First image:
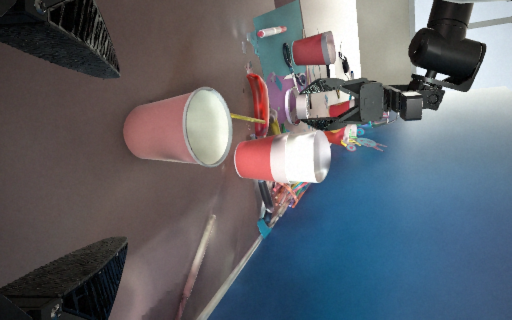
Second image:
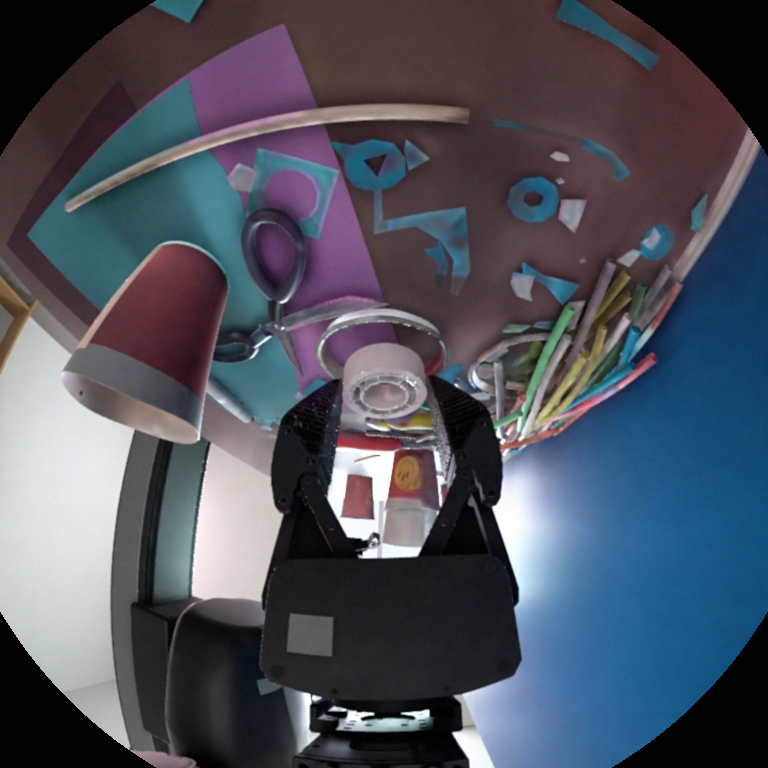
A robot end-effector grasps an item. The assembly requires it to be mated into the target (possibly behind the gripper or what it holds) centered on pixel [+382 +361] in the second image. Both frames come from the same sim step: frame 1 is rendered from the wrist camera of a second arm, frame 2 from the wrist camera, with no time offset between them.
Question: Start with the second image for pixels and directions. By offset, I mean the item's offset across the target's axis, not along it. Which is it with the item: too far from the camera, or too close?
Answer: Too far from the camera, 3.9 mm.
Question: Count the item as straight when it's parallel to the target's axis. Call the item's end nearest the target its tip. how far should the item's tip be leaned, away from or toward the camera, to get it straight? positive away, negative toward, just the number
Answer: -11°
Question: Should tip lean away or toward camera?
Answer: toward
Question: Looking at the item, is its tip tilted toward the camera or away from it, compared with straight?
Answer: away
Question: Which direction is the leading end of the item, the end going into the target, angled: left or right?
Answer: left
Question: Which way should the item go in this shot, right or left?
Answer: It should go left.
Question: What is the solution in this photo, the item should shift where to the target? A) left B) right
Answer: A
